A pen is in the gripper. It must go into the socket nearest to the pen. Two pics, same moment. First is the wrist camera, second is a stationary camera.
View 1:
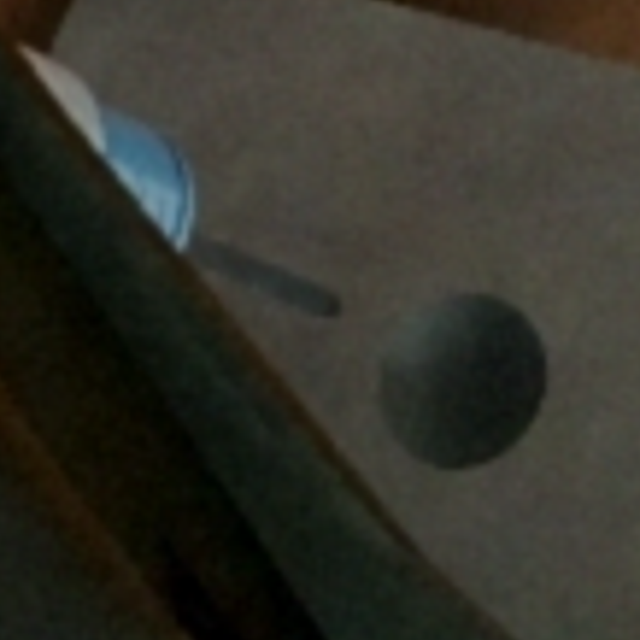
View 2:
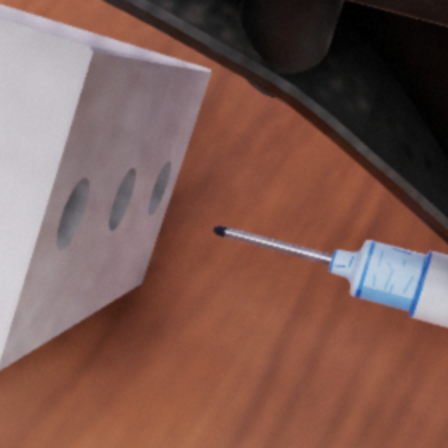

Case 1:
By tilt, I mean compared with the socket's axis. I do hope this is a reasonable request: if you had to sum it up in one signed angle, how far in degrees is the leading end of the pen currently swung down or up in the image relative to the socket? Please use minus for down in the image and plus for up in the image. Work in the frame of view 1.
+4.3°

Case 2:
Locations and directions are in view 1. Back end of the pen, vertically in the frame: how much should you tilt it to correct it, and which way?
4.3°, up

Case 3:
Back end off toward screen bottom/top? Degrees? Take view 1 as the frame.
Toward screen bottom, 4.3°
